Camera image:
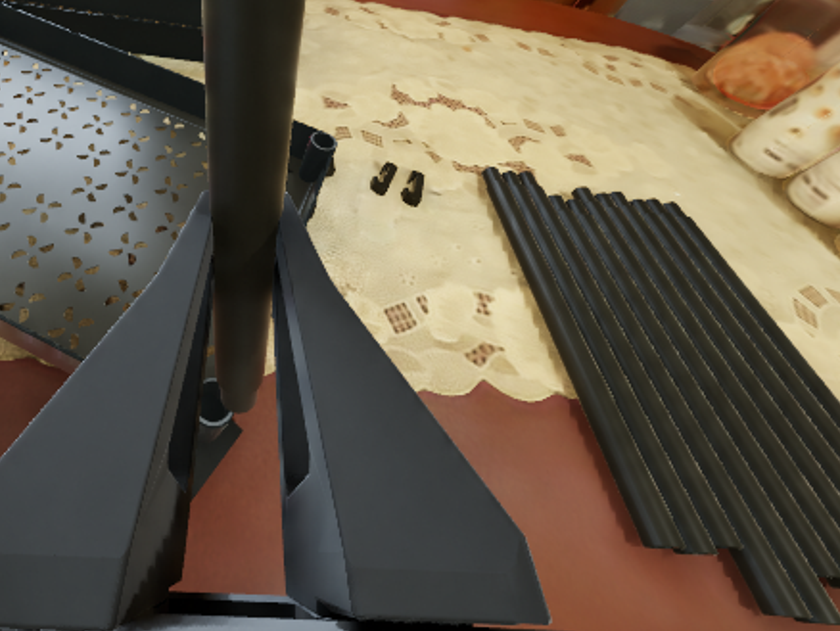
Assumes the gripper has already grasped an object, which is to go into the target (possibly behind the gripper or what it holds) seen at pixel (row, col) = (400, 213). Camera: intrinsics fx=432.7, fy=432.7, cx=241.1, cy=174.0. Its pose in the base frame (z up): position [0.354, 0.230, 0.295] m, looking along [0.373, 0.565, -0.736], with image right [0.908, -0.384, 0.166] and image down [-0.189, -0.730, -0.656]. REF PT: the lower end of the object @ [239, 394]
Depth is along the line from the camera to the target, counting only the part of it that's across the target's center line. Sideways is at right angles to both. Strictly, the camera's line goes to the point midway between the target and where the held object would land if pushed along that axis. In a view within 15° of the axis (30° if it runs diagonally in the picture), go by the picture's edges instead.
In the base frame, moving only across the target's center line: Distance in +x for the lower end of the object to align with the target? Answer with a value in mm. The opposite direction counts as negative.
-6.7

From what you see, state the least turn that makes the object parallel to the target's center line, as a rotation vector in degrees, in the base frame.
[12, 4, 0]

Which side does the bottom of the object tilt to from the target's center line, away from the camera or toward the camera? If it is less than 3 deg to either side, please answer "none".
toward

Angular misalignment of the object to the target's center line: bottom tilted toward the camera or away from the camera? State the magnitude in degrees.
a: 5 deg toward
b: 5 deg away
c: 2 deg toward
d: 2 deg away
a

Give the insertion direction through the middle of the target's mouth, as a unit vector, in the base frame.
[0.00, 0.00, -1.00]

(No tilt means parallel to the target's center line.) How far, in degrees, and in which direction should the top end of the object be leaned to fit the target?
12° to the right

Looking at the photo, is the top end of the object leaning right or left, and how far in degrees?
Left, 12°

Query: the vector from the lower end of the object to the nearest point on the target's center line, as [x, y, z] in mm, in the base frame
[-6.7, 3.9, 0.0]

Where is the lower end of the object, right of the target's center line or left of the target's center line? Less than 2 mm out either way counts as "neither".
right

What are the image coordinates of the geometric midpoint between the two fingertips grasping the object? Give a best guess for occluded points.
[245, 205]

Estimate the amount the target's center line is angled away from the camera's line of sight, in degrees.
15 deg

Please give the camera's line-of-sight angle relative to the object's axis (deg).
24 deg

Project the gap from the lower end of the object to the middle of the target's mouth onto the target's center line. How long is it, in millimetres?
Hard to tell from this far: roughly 3 to 23 mm. A closer look would settle it.

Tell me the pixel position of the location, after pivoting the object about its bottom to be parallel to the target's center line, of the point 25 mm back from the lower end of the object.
[251, 372]

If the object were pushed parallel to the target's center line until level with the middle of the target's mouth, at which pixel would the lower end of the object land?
[233, 404]
